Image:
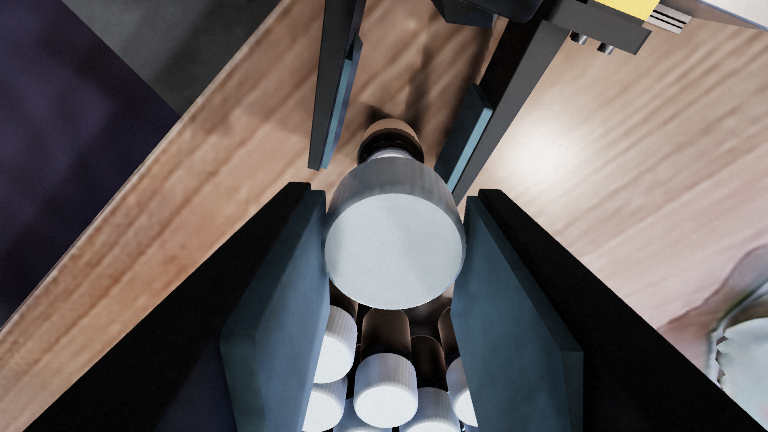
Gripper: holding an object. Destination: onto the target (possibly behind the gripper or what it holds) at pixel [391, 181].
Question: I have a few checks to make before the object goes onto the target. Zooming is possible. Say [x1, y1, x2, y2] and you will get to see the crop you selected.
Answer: [280, 60, 510, 290]
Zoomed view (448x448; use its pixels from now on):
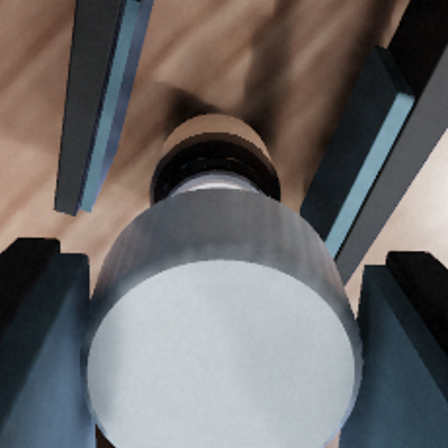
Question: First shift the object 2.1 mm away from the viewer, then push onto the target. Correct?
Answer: Not yet. Swing the object's back end 4° toward the viewer, pivoting on its leading end. Then make that move, and guide it straight on.
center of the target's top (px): (216, 236)
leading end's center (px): (217, 303)
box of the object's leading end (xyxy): [96, 186, 338, 402]
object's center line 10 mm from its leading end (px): (219, 348)
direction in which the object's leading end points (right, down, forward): [0.01, -0.46, 0.89]
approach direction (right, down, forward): [0.01, -0.40, 0.92]
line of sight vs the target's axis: 18°
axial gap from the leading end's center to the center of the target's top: 31.4 mm
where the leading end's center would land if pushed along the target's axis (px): (215, 223)
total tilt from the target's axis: 4°
